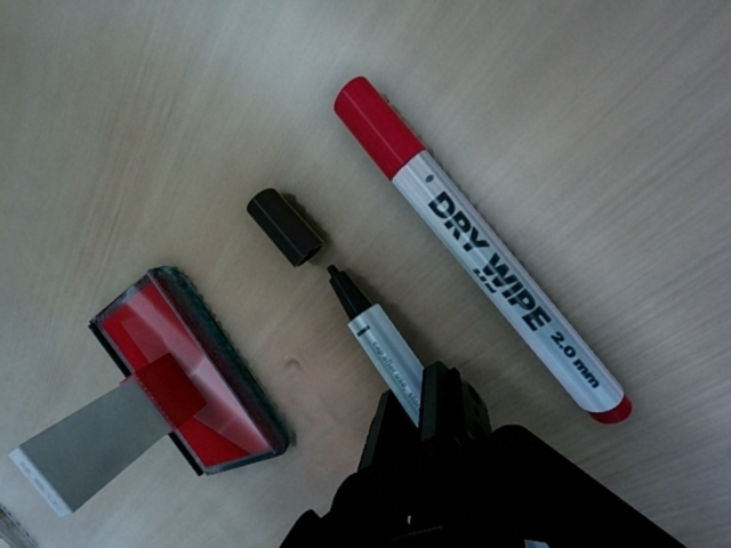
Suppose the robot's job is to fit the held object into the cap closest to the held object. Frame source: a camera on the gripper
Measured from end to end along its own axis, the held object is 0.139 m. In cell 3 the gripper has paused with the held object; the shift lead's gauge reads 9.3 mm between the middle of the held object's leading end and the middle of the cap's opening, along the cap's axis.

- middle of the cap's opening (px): (309, 255)
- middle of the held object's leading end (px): (330, 266)
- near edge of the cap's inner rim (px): (307, 253)
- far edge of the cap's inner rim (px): (311, 257)
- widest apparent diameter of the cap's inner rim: 33 px
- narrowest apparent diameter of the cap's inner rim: 5 px
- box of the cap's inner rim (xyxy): [296, 244, 322, 266]
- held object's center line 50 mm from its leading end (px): (398, 365)
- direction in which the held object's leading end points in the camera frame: [-0.57, -0.80, 0.18]
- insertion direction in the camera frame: [-0.66, -0.75, -0.03]
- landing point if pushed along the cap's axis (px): (315, 250)
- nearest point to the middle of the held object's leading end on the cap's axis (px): (324, 271)

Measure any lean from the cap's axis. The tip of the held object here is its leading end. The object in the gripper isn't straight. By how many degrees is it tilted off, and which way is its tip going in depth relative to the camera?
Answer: 11°, tip away from the camera

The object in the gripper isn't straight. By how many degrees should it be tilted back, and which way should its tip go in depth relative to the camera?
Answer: 11°, tip toward the camera

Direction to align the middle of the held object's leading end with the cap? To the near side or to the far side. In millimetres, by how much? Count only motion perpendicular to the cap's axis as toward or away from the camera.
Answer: Hard to tell from this view: probably between 8.0 mm to the near side and 7.0 mm to the far side. A closer look or another angle would help.

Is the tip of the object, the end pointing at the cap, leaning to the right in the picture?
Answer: Yes

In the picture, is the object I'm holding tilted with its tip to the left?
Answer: No

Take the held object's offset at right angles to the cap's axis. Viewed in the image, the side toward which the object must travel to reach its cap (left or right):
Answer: Left
